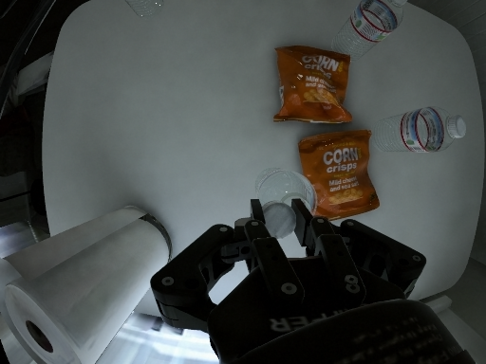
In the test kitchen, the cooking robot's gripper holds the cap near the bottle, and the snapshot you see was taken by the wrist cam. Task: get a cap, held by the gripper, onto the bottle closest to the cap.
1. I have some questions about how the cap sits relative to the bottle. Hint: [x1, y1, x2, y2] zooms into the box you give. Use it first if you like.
[220, 160, 340, 280]
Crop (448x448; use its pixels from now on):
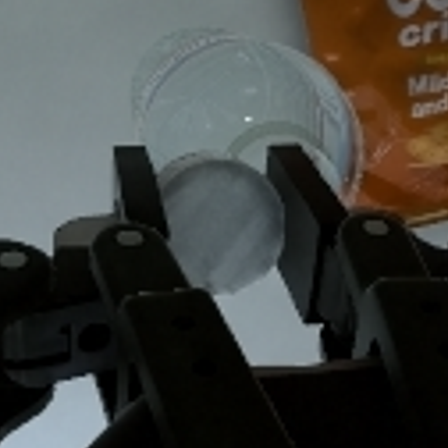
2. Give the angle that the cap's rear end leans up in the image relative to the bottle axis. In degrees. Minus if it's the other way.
+5
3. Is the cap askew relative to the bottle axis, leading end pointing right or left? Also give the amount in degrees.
Left, 3 degrees
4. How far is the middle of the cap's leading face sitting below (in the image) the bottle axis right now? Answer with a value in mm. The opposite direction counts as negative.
+1.4
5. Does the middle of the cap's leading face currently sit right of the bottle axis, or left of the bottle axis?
Left
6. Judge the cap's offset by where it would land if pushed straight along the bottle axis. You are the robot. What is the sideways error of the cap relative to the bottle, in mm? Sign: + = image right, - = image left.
-20.6 mm
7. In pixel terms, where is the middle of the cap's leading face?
(205, 217)
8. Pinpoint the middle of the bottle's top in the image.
(277, 182)
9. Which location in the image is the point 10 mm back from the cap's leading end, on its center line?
(214, 226)
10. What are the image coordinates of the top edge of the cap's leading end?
(206, 150)
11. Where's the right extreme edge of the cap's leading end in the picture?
(271, 215)
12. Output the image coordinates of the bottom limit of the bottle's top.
(274, 241)
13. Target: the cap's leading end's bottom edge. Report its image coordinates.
(204, 282)
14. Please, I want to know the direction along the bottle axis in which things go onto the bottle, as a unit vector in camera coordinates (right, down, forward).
[0.02, -0.11, 0.99]
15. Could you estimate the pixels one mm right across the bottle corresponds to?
4.0
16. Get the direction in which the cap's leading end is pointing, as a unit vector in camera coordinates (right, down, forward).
[-0.03, -0.02, 1.00]
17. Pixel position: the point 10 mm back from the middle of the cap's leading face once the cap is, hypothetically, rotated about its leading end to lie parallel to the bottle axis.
(211, 230)
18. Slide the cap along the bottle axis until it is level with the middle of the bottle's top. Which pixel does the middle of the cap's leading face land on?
(193, 189)
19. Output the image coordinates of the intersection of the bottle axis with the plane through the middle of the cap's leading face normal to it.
(301, 209)
